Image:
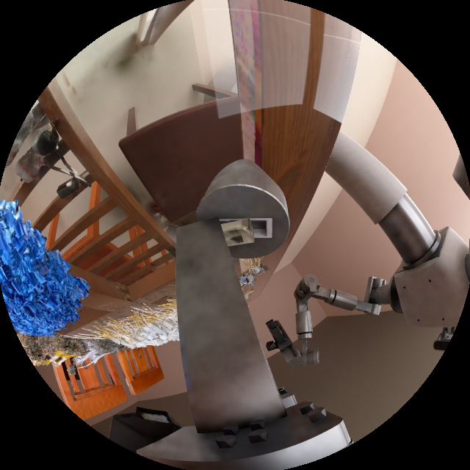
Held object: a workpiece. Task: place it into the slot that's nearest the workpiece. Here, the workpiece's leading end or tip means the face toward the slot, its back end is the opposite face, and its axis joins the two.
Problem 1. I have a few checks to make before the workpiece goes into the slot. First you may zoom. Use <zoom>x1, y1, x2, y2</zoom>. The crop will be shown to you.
<zoom>160, 190, 310, 340</zoom>
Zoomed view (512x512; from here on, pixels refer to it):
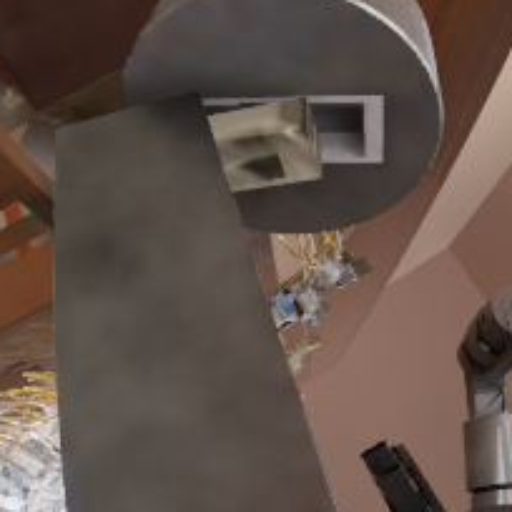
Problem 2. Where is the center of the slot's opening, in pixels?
(277, 131)
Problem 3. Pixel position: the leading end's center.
(232, 137)
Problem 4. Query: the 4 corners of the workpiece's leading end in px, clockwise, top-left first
(145, 128), (306, 96), (321, 145), (169, 171)
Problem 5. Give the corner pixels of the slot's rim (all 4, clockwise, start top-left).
(186, 105), (364, 101), (365, 157), (201, 158)
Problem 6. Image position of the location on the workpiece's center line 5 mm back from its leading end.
(229, 158)
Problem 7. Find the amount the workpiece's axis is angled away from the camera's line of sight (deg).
43 degrees
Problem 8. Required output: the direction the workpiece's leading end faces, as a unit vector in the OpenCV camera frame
[0.07, -0.69, 0.72]
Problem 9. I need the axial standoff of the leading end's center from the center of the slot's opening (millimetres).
1 mm
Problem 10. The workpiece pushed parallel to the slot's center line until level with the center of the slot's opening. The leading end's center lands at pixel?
(234, 131)
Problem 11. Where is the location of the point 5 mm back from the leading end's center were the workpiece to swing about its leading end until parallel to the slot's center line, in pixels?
(227, 157)
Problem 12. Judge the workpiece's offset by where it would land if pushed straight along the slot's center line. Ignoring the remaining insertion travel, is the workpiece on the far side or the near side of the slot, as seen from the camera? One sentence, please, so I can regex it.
It is on the far side.
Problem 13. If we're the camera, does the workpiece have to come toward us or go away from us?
toward us
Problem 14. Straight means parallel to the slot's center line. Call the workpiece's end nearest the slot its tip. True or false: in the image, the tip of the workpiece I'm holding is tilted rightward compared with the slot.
False
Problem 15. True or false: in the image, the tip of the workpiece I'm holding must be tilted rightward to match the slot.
True
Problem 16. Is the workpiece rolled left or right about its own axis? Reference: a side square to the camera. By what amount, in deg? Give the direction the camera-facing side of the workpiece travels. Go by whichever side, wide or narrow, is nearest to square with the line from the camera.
Left, 25 degrees
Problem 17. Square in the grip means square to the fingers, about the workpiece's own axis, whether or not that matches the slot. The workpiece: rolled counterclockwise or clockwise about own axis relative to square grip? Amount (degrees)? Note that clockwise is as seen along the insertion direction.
Counterclockwise, 11 degrees
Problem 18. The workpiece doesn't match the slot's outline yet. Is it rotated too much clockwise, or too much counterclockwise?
It's rotated too much counterclockwise.
